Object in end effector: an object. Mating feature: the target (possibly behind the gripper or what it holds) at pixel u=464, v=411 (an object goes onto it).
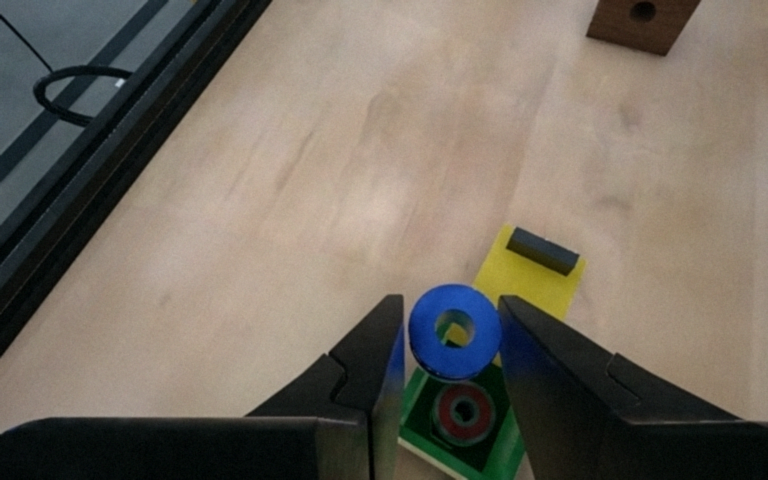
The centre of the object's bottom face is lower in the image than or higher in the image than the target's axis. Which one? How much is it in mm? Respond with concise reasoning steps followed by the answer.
Leading end at (450, 340), target at (464, 411)
Gap along the axis ≈ 39.1 mm
Pushed straight on, it lands at (438, 371)
Its miss has a component of 39.5 px toward the top of the picture
Scale that way ≈ 3.34 px/mm
Offset = 39.5 / 3.34 = 11.8 mm
Final answer: 11.8 mm higher
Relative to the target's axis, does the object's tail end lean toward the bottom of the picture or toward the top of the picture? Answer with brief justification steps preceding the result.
Leading end at (450, 340)
10 mm back along its center line: (453, 331)
If it were straight, that would be at (454, 328)
The difference has a component of 3.6 px toward the bottom of the picture
At about 4.44 px/mm, that's 3.6 / 4.44 = 0.8 mm
Its tail end leans asin(0.8 / 10) = 5° that way, so its leading end points toward the top of the picture
Final answer: down
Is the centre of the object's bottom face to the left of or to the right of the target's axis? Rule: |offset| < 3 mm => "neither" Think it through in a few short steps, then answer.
Leading end at (450, 340), target at (464, 411)
Gap along the axis ≈ 39.1 mm
Pushed straight on, it lands at (438, 371)
Its miss has a component of 23.7 px to the left
Scale that way ≈ 3.21 px/mm
Offset = 23.7 / 3.21 = 7.4 mm
Final answer: left
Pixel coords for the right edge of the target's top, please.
(496, 411)
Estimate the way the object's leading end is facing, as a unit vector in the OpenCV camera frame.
[0.06, 0.38, 0.92]
